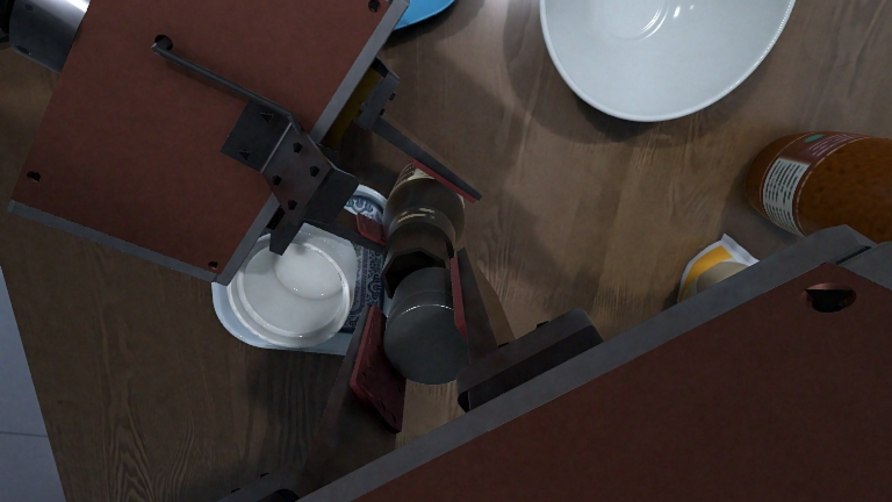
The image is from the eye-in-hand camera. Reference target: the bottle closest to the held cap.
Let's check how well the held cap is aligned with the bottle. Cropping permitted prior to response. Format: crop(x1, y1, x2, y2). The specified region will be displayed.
crop(310, 170, 520, 380)
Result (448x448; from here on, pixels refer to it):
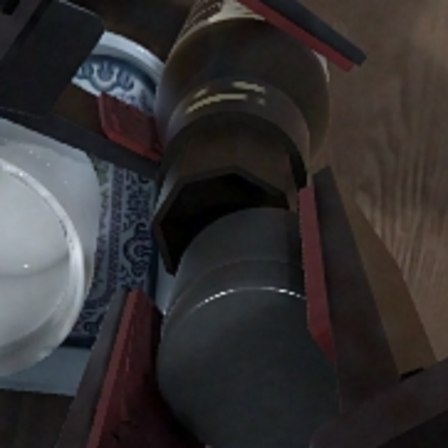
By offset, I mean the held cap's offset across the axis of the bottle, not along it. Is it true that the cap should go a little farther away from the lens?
No
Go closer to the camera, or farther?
Closer.
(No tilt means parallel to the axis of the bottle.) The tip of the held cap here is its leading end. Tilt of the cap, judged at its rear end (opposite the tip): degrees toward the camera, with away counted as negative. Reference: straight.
2.0°
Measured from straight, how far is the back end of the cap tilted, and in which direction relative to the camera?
2.0°, toward the camera
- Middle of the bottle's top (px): [225, 233]
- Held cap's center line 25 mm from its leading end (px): [260, 369]
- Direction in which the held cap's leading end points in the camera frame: [0.01, -0.33, 0.94]
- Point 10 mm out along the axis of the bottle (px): [221, 259]
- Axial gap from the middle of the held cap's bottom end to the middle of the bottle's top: 5.8 mm
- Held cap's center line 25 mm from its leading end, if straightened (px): [263, 375]
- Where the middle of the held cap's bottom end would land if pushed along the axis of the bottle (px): [267, 276]
